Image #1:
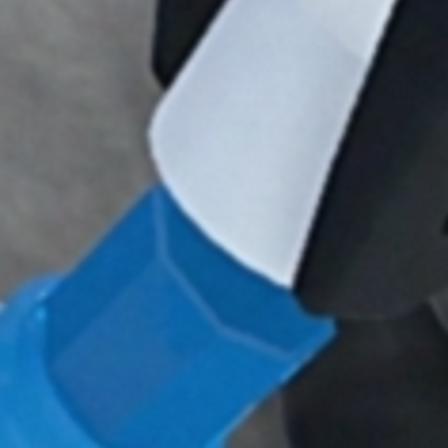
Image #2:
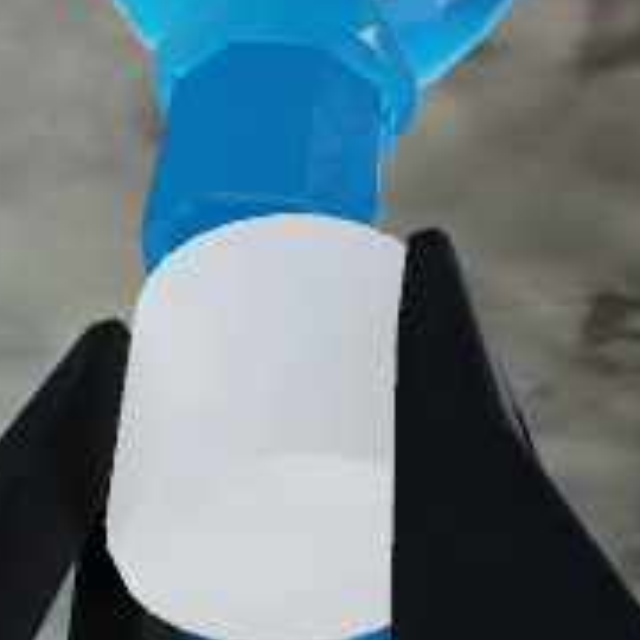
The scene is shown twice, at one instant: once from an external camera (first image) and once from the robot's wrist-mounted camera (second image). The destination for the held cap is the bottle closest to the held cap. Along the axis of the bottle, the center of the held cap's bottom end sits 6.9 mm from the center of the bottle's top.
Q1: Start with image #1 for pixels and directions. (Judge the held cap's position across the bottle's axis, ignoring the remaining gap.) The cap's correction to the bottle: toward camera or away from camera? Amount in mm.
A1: Toward camera, 3.1 mm.

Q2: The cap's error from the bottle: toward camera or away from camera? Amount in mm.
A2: Away from camera, 3.1 mm.

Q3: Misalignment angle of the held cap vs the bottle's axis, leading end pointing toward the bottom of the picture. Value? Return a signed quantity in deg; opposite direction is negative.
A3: 8

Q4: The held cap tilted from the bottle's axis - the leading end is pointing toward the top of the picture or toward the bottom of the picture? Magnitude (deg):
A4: down, 8°

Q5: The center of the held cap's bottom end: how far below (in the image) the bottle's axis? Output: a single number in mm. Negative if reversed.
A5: -2.9

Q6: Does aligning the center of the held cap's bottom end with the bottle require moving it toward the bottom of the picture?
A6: yes
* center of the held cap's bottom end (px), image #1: [275, 190]
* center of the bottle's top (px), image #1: [244, 260]
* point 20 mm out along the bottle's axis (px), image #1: [365, 142]
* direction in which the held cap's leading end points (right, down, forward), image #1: [-0.50, 0.78, 0.38]
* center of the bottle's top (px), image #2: [258, 266]
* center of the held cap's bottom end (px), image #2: [292, 324]
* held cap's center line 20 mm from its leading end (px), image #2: [289, 512]
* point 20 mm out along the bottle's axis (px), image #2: [231, 450]
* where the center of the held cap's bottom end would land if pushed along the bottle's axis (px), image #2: [299, 265]
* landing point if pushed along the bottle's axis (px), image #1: [236, 229]
